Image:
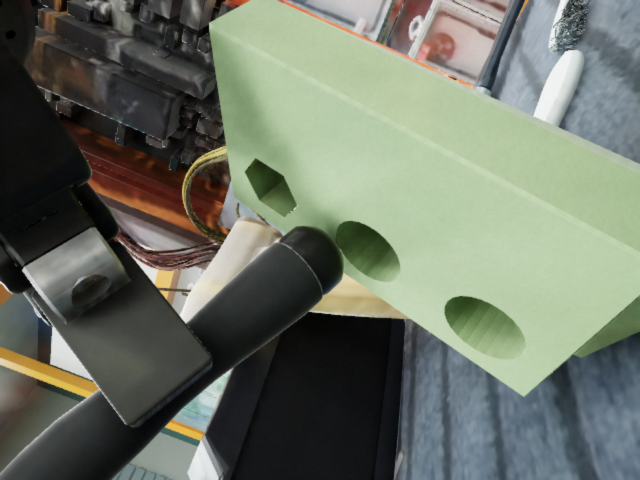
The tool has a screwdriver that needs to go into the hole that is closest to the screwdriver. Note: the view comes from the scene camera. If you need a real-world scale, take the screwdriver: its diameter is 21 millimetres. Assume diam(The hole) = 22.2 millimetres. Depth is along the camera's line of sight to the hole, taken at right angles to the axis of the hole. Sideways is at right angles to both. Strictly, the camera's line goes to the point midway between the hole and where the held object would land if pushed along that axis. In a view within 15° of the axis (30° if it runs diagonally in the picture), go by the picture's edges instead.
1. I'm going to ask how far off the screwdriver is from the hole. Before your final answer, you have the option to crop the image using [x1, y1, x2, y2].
[180, 140, 450, 410]
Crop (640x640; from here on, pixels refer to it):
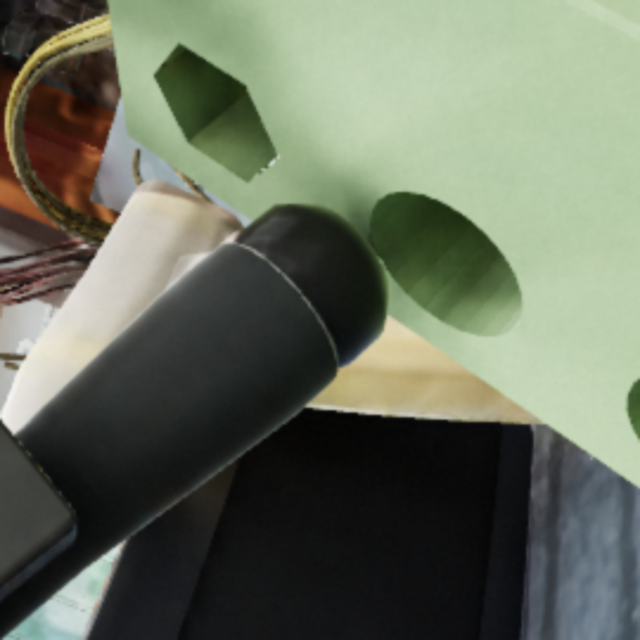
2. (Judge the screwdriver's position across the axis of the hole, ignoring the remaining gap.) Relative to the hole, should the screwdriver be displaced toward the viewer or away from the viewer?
Toward the viewer
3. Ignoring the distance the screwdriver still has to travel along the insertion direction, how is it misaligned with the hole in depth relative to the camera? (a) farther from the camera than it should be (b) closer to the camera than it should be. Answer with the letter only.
a
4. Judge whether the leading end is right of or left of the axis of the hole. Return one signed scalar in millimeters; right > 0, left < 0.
-9.4
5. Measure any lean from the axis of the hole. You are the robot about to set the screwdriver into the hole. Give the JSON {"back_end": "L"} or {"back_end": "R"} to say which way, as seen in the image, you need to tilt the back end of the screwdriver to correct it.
{"back_end": "R"}
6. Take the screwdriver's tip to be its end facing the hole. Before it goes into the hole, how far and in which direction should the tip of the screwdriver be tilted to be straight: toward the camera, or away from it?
4° away from the camera
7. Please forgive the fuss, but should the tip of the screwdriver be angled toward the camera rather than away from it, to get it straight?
No
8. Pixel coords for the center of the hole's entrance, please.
(443, 266)
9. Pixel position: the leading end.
(352, 249)
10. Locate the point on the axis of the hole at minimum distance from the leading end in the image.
(427, 283)
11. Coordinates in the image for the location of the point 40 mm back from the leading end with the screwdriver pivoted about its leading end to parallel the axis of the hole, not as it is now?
(123, 478)
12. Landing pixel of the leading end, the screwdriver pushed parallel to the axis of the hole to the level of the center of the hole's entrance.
(369, 232)
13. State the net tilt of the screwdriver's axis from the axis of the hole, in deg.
7°
